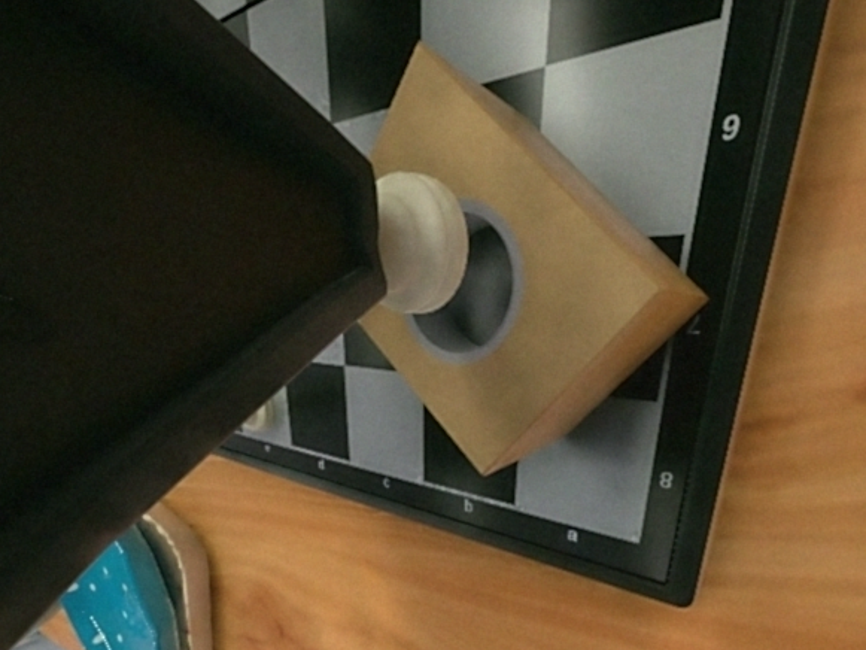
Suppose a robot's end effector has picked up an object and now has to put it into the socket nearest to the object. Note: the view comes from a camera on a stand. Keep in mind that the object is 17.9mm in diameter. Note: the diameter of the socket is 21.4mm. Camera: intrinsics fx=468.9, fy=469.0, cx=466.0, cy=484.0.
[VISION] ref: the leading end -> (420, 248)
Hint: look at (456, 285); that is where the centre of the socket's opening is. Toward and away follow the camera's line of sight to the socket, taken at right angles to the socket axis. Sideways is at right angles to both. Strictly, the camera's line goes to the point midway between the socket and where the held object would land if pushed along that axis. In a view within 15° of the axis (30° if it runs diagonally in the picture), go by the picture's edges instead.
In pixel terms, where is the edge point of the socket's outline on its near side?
(512, 295)
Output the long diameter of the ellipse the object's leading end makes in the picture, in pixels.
136
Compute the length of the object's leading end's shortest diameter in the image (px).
90
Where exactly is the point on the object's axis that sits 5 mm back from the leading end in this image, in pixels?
(396, 245)
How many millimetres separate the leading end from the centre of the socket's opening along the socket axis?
8.6 mm
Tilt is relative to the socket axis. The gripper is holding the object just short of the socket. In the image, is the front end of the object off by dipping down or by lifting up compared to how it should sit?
up
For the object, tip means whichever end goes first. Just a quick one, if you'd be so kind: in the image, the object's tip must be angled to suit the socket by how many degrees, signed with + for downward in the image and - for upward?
+3°
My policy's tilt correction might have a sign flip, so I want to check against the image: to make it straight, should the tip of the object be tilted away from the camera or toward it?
The tip should be tilted away from the camera.
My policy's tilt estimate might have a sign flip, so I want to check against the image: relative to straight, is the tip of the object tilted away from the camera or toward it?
The tip is tilted toward the camera.
